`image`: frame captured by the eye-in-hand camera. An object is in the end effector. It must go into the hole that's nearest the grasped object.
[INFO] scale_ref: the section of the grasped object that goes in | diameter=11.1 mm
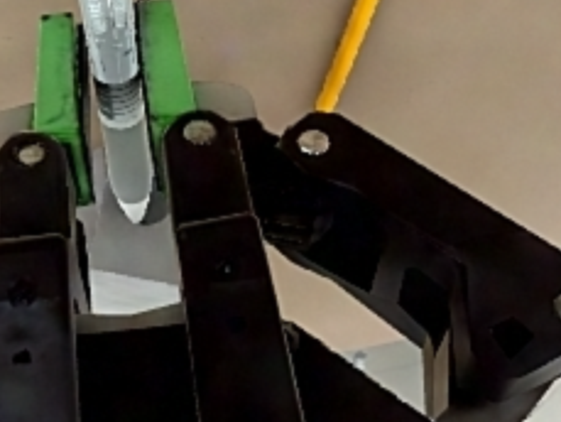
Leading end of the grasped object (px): (136, 218)
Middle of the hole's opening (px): (145, 199)
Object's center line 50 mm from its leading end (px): (121, 112)
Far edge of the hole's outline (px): (153, 176)
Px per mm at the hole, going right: 3.4
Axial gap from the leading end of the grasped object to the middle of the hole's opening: 2.4 mm
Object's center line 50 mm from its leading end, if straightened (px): (160, 147)
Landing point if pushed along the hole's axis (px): (135, 220)
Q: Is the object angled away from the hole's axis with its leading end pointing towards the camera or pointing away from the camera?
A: Towards
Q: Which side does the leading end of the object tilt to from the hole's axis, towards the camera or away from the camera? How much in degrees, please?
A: Towards, 8 degrees
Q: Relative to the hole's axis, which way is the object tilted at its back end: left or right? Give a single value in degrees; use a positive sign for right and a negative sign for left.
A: -13
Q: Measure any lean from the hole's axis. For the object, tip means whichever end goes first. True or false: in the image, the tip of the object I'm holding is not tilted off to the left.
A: True
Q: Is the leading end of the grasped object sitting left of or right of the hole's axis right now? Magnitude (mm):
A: Left, 0.8 mm
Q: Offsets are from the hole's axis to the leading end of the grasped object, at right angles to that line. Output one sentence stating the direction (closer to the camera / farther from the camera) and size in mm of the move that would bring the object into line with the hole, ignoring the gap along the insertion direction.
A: Move it 7.4 mm farther from the camera.
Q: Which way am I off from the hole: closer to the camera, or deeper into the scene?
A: Closer to the camera.
